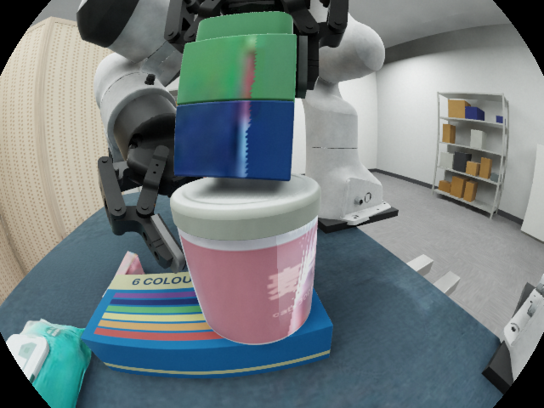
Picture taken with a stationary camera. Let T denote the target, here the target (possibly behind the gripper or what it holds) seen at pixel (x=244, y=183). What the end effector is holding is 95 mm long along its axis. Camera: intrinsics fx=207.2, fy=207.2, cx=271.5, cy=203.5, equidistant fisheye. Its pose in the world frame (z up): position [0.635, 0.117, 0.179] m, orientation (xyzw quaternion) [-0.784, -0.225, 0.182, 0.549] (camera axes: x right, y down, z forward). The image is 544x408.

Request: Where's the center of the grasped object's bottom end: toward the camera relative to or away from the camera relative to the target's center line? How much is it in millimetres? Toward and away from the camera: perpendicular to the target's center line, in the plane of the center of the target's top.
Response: Can't tell exactly from this view: probably between 9.0 mm toward and 2.0 mm away. A closer look or another angle would help.
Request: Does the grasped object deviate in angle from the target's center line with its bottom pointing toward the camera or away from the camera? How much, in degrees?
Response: toward, 5°
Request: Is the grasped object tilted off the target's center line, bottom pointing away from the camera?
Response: no
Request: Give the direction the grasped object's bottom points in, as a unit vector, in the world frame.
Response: [-0.02, -0.14, -0.99]
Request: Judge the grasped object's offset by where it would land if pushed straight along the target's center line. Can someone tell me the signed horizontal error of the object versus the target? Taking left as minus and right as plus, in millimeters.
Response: -1.1 mm
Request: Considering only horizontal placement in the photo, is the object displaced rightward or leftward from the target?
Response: It's displaced leftward.
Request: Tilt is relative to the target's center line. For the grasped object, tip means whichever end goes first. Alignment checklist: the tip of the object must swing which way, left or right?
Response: right
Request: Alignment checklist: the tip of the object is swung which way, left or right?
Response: left
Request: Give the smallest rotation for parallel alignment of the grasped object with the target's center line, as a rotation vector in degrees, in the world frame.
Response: [8, -1, 0]
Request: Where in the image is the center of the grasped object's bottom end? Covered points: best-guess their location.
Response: (241,173)
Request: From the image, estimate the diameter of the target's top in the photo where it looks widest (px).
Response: 149 px
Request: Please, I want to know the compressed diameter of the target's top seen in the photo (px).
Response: 39 px
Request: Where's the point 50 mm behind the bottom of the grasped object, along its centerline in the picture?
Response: (245,94)
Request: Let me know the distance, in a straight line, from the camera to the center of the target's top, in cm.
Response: 13.1 cm
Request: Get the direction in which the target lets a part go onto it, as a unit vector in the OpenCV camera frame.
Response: [0.04, 0.94, 0.33]
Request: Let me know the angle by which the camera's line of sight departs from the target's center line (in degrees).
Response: 77°
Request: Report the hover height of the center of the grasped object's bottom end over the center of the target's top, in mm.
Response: 6.8 mm
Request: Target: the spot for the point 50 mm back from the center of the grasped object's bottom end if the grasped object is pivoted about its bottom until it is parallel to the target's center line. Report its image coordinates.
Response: (237,93)
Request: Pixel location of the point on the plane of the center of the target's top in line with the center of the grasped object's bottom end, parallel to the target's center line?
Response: (242,183)
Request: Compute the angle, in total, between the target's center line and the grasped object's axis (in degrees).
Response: 8°
